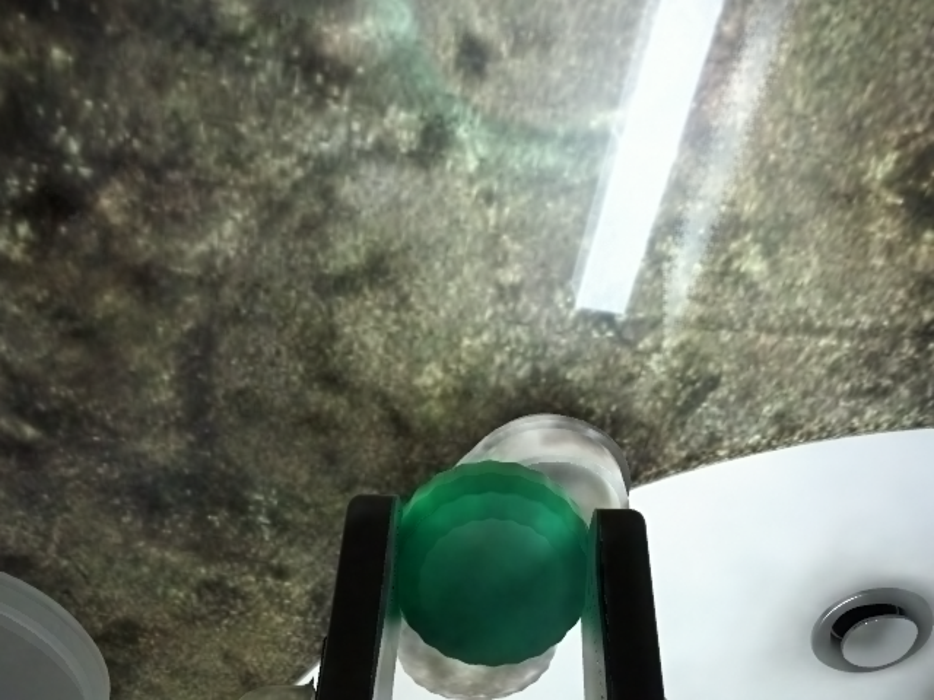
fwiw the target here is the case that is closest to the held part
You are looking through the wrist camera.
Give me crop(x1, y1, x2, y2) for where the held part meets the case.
crop(280, 280, 700, 700)
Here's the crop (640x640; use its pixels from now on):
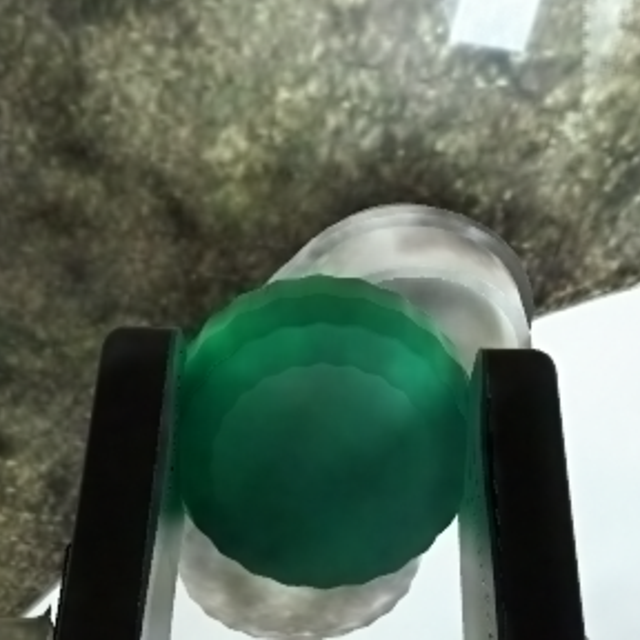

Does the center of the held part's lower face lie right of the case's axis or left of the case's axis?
Left

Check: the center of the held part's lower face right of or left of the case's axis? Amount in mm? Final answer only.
10.1 mm left

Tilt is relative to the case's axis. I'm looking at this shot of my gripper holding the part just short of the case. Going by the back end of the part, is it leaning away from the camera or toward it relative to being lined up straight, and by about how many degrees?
Toward the camera, 16°

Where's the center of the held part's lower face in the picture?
(320, 415)

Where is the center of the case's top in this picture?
(410, 364)

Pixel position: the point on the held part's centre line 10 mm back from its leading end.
(322, 466)

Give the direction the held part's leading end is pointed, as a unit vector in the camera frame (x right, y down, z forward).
[0.01, -0.24, 0.97]

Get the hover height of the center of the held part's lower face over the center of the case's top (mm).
7.4

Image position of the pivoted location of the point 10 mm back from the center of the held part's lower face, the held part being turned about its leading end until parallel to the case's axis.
(324, 489)

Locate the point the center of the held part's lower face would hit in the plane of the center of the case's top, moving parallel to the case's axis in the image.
(318, 367)

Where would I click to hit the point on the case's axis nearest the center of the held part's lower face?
(417, 413)
